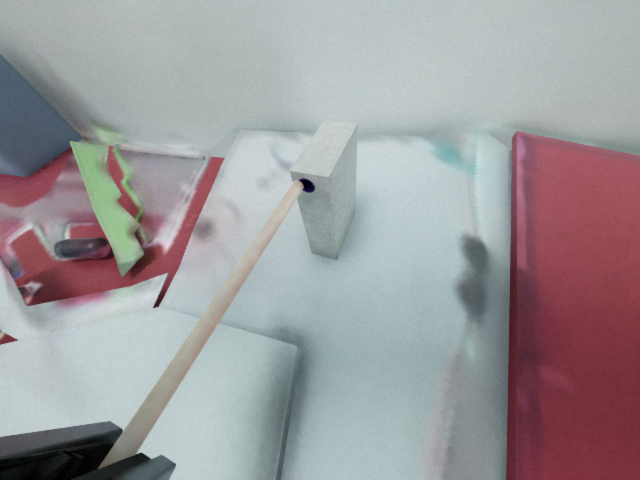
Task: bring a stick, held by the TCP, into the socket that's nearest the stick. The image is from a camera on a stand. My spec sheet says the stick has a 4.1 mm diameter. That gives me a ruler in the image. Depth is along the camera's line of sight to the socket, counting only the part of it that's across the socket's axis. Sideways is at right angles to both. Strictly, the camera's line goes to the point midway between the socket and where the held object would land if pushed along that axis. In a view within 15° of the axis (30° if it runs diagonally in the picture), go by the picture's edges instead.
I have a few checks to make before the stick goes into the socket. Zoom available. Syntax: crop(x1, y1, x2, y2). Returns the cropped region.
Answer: crop(240, 150, 340, 250)
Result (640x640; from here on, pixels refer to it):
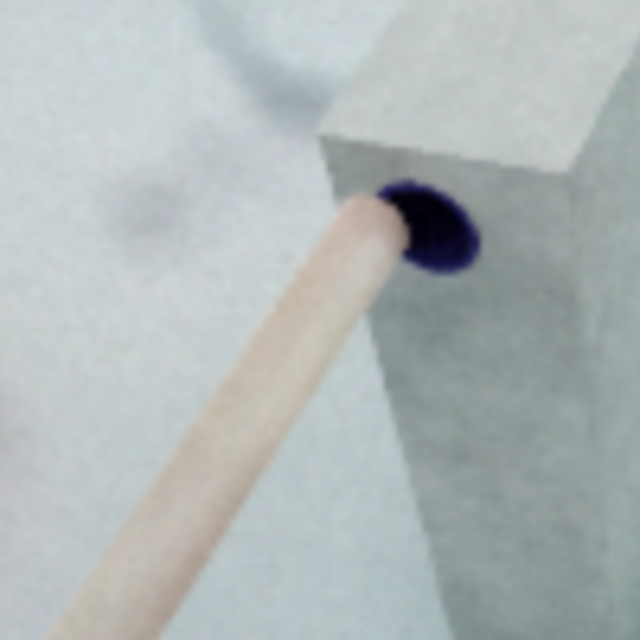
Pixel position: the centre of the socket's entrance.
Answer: [425, 228]
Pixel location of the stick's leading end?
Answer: [377, 220]
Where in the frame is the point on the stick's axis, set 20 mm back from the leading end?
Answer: [202, 487]
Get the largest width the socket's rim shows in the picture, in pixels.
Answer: 99 px
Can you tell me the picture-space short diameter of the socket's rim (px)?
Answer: 64 px
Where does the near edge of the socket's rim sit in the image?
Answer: [443, 200]
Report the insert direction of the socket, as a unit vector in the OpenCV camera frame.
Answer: [0.36, -0.78, 0.51]
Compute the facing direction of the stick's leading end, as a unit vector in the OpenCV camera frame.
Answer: [0.37, -0.77, 0.51]
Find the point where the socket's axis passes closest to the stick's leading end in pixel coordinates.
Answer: [412, 250]
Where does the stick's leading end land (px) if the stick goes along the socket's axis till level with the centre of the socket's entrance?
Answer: [391, 199]
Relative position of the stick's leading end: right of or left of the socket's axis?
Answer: left
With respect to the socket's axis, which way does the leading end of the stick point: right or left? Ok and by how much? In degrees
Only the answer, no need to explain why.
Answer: right, 1°
